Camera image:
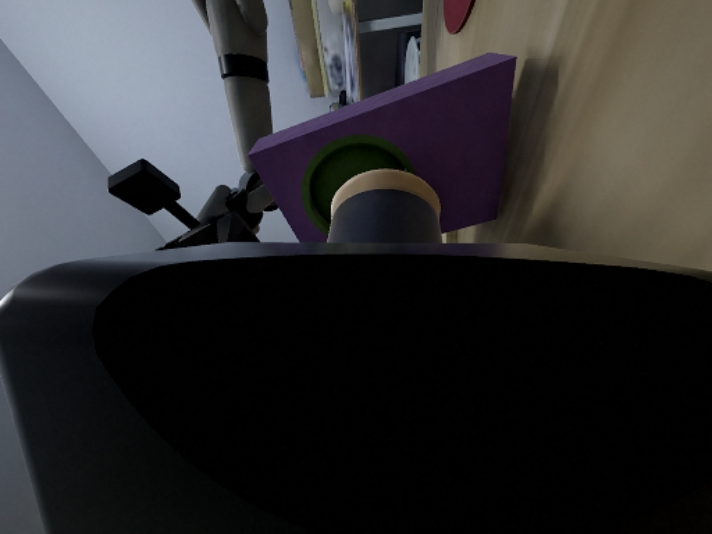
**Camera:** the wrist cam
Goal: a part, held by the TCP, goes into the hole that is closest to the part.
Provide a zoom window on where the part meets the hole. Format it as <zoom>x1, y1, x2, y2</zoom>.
<zoom>200, 60, 490, 350</zoom>
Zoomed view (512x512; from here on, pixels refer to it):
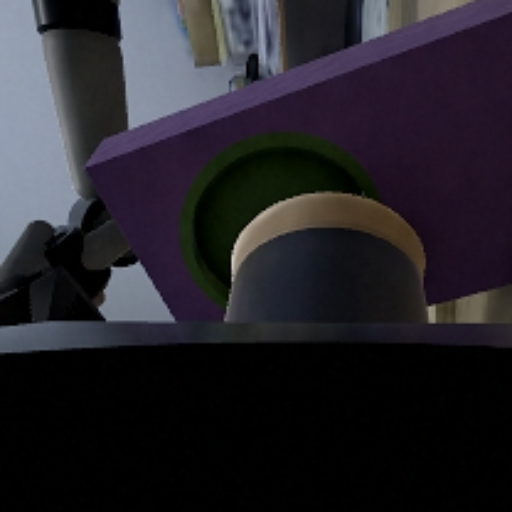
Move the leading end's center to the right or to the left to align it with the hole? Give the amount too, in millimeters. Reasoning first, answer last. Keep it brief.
Leading end at (326, 269), hole at (282, 244)
Gap along the axis ≈ 16.8 mm
Pushed straight in, it lands at (320, 249)
Its miss has a component of 36.5 px to the right
Scale that way ≈ 2.19 px/mm
Offset = 36.5 / 2.19 = 16.7 mm
Answer: 16.7 mm left
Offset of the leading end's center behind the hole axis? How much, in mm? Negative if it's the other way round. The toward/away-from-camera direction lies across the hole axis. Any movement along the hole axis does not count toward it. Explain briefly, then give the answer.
Leading end at (326, 269), hole at (282, 244)
Gap along the axis ≈ 16.8 mm
Pushed straight in, it lands at (320, 249)
Its miss has a component of 14.3 px away from the viewer
Scale that way ≈ 1.94 px/mm
Offset = 14.3 / 1.94 = 7.4 mm
Answer: 7.4
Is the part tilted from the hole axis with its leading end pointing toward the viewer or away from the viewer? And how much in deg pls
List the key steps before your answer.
Leading end at (326, 269)
20 mm back along its center line: (325, 305)
If it were straight, that would be at (333, 295)
The difference has a component of 8.9 px away from the viewer
At about 1.96 px/mm, that's 8.9 / 1.96 = 4.5 mm
Its tail end leans asin(4.5 / 20) = 13° that way, so its leading end points toward the viewer
Answer: 13° toward
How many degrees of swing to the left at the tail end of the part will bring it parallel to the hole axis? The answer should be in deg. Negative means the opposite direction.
-11
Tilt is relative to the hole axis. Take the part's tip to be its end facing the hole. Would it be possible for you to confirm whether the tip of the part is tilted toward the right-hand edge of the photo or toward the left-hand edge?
It is tilted toward the right-hand edge.
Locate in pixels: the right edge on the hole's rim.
(374, 222)
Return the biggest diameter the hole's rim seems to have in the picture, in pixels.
182
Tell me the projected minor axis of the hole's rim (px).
169
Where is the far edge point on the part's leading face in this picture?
(338, 323)
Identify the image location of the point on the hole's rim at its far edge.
(299, 314)
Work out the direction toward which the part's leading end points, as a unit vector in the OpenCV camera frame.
[0.08, -0.86, 0.50]
